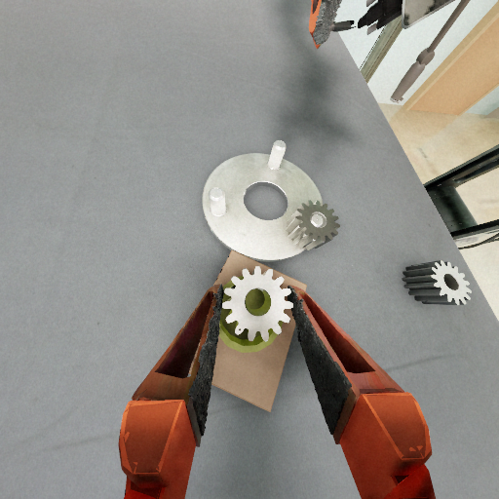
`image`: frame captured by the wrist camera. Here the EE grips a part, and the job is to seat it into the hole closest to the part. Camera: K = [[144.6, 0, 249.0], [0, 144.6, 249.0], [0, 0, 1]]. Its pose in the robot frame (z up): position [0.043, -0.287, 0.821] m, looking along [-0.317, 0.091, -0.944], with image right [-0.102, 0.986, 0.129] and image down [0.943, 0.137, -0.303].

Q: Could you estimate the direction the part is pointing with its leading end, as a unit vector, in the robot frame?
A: [-0.06, 0.08, -0.99]
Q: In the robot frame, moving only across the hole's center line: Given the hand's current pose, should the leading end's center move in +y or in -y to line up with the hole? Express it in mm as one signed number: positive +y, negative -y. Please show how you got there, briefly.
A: Move right ≈ -3.7 mm, along [-0.10, 0.99, 0.00]
Move down in the image ≈ 8.7 mm, along [0.99, 0.10, 0.00]
y: -3.7 × 0.99 + 8.7 × 0.1 = -2.8 mm
Answer: -2.8
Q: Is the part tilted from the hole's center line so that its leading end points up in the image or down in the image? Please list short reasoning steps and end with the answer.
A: Leading end at x=254, y=298
20 mm back along its center line: x=257, y=300
If it were straight, that would be at x=260, y=299
The difference has a component of 1.8 px down in the image
At about 1.7 px/mm, that's 1.8 / 1.7 = 1.1 mm
Its rear end leans asin(1.1 / 20) = 3° that way, so its leading end points up in the image
Answer: Up
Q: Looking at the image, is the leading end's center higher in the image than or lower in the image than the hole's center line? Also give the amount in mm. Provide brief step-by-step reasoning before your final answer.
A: Leading end at x=254, y=298, hole at x=249, y=310
Gap along the axis ≈ 2.8 mm
Pushed straight in, it lands at x=254, y=298
Its miss has a component of 12.3 px up in the image
Scale that way ≈ 1.4 px/mm
Offset = 12.3 / 1.4 = 8.8 mm
Answer: Higher, 8.8 mm
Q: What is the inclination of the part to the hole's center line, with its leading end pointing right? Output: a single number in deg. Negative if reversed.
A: +5
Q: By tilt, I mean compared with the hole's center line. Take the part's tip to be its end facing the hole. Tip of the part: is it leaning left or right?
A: Right.
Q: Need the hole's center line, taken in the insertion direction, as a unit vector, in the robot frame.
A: [0.00, 0.00, -1.00]
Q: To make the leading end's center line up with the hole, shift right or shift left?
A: Left
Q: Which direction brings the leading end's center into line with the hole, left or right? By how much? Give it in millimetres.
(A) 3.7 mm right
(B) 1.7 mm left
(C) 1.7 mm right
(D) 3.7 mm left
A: D
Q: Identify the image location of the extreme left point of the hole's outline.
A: x=218, y=311
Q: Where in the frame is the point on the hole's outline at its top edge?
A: x=249, y=279
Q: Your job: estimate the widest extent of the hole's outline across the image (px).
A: 66 px
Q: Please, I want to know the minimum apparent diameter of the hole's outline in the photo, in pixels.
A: 60 px
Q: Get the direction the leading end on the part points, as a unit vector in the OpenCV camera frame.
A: [-0.04, 0.26, 0.97]
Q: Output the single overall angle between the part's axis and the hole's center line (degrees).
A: 6°
